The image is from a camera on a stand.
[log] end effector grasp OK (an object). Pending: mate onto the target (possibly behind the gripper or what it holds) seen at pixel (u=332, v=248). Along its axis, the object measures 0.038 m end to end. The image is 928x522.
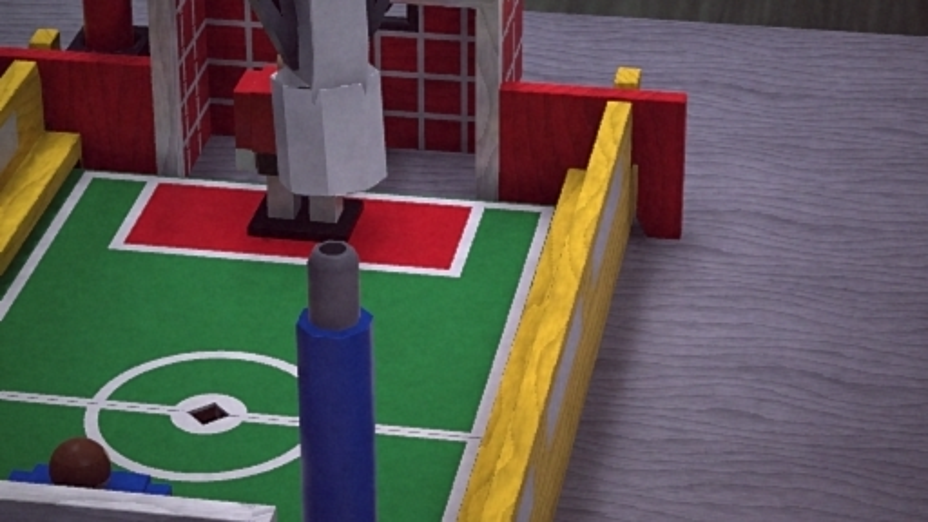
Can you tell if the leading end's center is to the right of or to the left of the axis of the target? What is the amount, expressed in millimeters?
0.3 mm right

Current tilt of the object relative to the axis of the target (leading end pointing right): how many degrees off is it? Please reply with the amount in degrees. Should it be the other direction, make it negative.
3

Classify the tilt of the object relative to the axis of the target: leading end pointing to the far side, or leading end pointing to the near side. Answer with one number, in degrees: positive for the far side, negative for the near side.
-8

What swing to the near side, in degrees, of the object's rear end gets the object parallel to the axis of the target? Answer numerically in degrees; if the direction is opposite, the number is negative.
8

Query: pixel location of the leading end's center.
(333, 180)

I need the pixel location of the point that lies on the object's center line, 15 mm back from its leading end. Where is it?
(326, 90)

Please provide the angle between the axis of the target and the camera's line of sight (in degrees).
62

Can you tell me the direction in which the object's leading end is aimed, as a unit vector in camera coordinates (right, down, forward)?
[0.06, 0.93, 0.35]

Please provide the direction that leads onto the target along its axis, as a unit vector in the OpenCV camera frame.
[0.00, 0.88, 0.48]

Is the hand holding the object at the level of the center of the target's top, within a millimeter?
No

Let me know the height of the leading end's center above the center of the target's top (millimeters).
12.8

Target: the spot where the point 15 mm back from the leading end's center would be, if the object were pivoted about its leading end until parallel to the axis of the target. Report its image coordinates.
(330, 95)

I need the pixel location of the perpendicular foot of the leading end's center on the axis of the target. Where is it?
(330, 178)

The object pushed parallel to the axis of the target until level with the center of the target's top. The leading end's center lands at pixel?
(335, 250)

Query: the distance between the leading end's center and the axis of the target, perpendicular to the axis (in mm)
0.7
